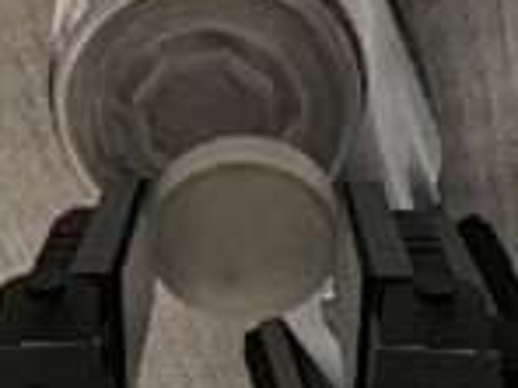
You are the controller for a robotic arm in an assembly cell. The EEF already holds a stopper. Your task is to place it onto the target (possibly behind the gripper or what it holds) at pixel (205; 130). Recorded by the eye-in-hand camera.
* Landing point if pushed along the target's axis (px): (243, 204)
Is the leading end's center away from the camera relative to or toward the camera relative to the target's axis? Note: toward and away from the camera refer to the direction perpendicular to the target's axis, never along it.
Away
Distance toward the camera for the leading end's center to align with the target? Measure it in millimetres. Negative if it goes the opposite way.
13.4
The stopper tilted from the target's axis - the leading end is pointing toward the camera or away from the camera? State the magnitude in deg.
Toward, 3.1 degrees
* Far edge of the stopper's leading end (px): (242, 293)
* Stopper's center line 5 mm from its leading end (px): (243, 235)
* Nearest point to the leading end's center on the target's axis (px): (204, 142)
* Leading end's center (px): (243, 218)
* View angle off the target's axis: 23.8 degrees
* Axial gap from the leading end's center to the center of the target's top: 4.9 mm
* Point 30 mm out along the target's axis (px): (200, 220)
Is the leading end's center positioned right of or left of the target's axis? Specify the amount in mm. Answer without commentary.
Right, 6.4 mm
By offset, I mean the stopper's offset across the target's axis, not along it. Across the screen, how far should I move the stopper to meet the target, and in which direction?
6.4 mm to the left
